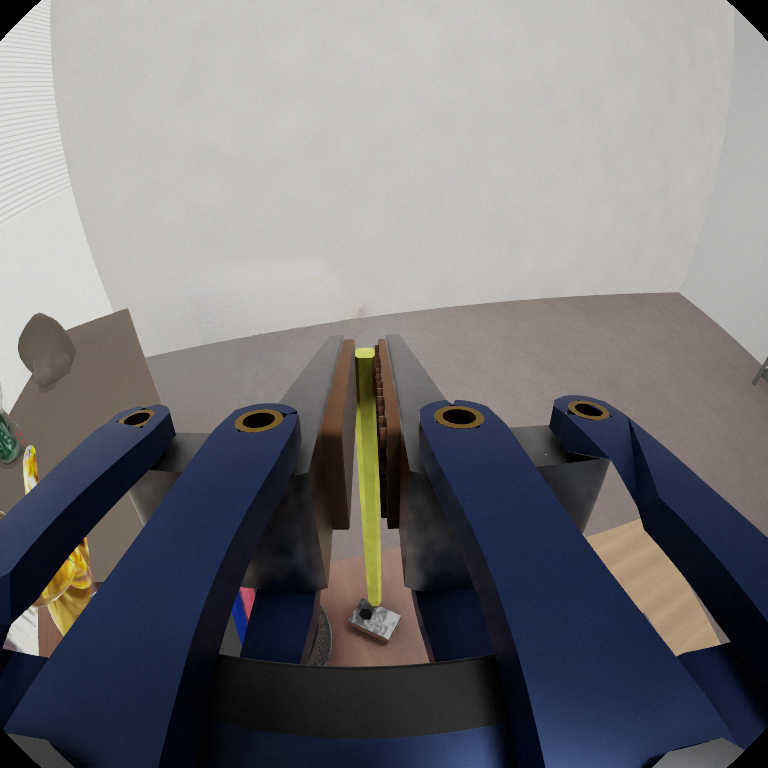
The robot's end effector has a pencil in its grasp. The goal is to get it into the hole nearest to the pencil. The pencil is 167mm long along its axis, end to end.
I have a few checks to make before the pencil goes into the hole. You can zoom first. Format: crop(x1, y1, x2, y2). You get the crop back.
crop(320, 550, 420, 650)
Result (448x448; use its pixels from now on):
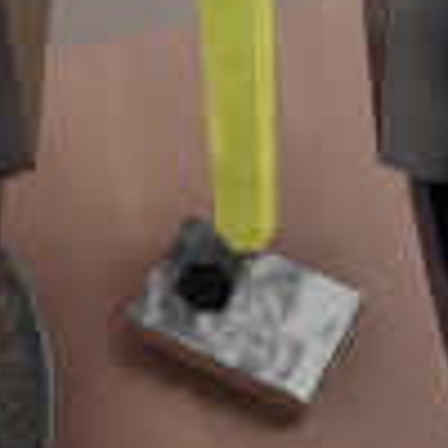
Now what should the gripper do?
Tilt the pencil's rear end 12 degrees down in the image, pivoting on its leading end. Shift the pencil 5.9 mm left and 2.8 mm down in the image. Then slide it straight in.
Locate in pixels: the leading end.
[248, 263]
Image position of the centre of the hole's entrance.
[205, 287]
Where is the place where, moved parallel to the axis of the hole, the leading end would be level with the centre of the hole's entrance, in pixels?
[248, 269]
